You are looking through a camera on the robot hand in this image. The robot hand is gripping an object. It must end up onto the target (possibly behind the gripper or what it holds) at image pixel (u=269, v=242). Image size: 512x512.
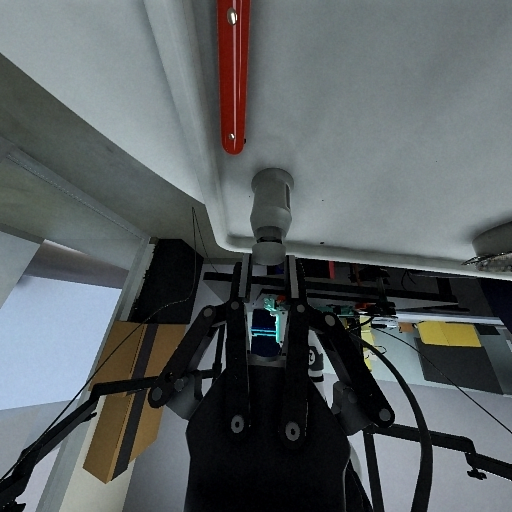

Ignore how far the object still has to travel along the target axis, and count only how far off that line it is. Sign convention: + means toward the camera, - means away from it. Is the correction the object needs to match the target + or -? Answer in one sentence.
The correction is -.

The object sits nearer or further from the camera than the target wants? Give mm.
Nearer, 3.2 mm.

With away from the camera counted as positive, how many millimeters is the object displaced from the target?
-3.2 mm
